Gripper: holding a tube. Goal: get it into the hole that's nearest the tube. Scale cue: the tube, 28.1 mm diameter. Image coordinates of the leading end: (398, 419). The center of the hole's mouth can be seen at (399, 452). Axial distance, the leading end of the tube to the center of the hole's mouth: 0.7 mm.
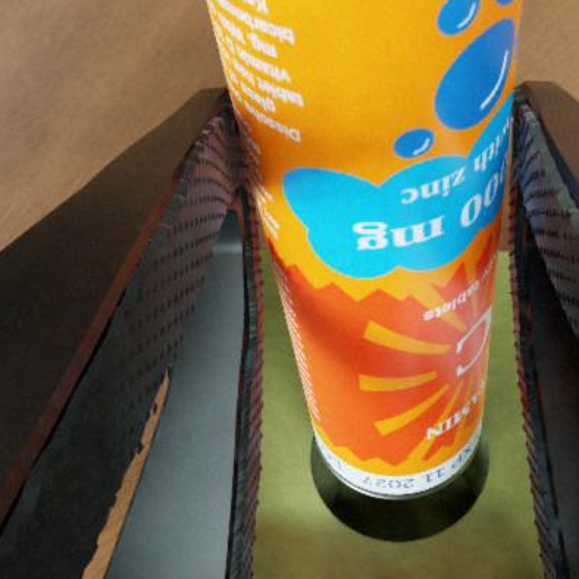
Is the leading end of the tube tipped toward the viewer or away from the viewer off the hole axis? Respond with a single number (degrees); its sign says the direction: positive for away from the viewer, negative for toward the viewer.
-1

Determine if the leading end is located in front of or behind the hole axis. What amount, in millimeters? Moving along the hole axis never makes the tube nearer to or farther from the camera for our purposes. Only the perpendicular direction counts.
behind, 6 mm

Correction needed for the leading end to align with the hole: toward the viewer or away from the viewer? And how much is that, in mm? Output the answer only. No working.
toward, 6 mm

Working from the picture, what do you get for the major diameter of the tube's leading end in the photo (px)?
170 px

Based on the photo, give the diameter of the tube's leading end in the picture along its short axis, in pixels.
154 px

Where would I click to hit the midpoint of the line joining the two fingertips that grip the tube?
(378, 162)

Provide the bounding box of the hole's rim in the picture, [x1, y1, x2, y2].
[310, 372, 489, 541]

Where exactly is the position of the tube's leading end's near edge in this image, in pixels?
(404, 500)

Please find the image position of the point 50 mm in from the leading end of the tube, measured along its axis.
(384, 234)

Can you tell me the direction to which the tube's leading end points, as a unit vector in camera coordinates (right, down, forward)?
[0.03, 0.57, 0.82]

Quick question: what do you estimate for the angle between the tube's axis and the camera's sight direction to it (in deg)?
26°

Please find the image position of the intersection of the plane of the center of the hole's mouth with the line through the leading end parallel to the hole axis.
(398, 420)

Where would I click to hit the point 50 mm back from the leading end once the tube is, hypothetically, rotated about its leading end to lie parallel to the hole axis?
(384, 242)
